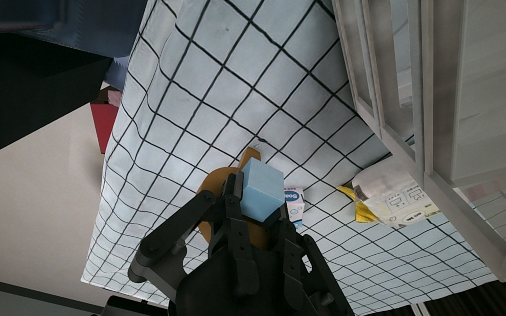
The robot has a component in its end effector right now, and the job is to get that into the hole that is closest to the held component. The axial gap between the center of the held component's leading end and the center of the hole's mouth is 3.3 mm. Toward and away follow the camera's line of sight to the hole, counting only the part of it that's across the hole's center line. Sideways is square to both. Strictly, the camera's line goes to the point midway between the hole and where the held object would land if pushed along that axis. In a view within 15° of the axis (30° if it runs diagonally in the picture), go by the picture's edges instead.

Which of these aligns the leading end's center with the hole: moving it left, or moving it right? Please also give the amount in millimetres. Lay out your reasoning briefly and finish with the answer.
Leading end at x=247, y=200, hole at x=249, y=205
Gap along the axis ≈ 3.3 mm
Pushed straight in, it lands at x=246, y=202
Its miss has a component of 4.5 px left
Scale that way ≈ 1.05 px/mm
Offset = 4.5 / 1.05 = 4.3 mm
Final answer: 4.3 mm right

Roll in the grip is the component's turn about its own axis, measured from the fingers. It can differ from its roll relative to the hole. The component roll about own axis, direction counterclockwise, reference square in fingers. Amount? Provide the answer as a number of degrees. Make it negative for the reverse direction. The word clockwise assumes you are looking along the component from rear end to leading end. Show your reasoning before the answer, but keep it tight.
Across its leading end, its midline runs from x=231, y=193 to x=263, y=206
Square in the fingers, that would run from x=231, y=192 to x=263, y=207
So it's rolled about 1° counterclockwise
Final answer: 1

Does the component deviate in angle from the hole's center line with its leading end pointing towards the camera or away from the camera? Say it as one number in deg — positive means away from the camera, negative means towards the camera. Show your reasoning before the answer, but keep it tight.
If it were straight, the component would be seen about 49° from end-on
It's seen about 45° from end-on
Its rear end leans 49 - 45 = 4° towards the camera, so its leading end points away from the camera
Final answer: 4

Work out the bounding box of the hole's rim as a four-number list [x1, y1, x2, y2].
[230, 184, 265, 228]

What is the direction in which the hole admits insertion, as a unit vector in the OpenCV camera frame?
[-0.53, 0.67, 0.52]

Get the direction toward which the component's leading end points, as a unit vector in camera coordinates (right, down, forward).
[-0.50, 0.65, 0.58]

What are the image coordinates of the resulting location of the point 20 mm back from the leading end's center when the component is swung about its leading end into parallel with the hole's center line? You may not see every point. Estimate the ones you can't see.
x=259, y=187

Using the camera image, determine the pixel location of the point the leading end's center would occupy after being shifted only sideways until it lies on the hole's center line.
x=251, y=203
